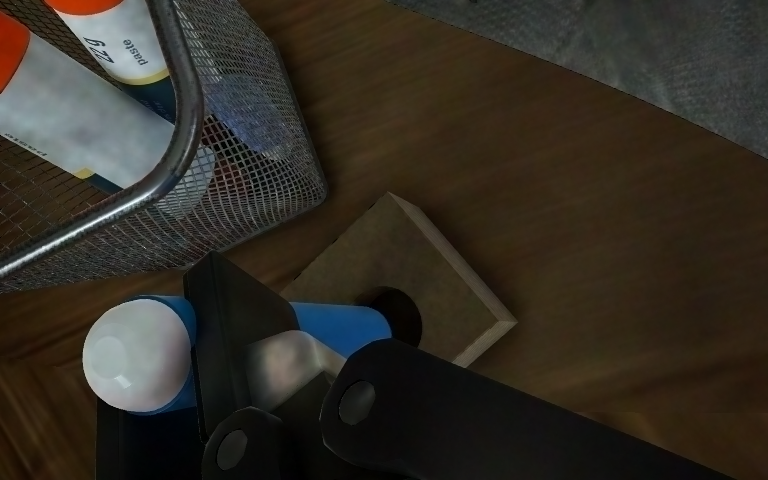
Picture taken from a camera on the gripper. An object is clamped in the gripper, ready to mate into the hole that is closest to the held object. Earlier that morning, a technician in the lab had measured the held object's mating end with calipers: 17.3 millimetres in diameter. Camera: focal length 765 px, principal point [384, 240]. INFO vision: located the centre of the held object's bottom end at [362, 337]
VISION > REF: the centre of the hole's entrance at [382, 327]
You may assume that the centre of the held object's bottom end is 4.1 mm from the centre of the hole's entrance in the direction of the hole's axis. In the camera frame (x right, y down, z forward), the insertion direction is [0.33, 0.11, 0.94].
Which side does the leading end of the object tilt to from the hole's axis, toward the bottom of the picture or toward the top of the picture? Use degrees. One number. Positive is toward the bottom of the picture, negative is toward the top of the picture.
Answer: -1

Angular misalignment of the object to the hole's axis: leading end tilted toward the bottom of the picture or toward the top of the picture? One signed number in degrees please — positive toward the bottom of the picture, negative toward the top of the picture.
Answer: -1

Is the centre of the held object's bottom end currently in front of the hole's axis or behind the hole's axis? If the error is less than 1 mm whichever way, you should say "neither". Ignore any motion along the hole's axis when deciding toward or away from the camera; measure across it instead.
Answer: Behind

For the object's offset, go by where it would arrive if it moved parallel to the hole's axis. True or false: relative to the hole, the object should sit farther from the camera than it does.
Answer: False

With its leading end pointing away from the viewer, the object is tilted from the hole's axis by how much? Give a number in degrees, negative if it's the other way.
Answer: 0

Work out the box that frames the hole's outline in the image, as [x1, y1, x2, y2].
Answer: [344, 286, 422, 369]

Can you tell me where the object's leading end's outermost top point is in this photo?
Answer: [361, 306]

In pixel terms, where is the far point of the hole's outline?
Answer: [344, 328]

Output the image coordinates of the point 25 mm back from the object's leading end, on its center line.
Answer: [326, 340]

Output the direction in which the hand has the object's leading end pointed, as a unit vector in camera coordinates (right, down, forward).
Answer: [0.32, 0.09, 0.94]

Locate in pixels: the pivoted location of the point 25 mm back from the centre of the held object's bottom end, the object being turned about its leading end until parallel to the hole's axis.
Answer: [326, 339]

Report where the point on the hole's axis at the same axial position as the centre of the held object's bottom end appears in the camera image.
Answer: [377, 327]

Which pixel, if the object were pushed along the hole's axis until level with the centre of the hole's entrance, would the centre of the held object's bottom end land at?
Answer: [367, 337]
